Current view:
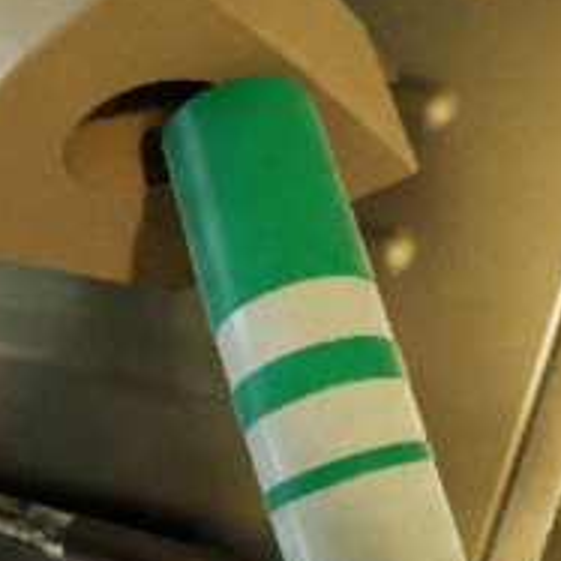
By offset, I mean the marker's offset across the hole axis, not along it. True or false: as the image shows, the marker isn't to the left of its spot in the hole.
True
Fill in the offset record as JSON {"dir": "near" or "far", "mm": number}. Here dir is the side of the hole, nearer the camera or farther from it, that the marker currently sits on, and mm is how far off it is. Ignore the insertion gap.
{"dir": "far", "mm": 0.9}
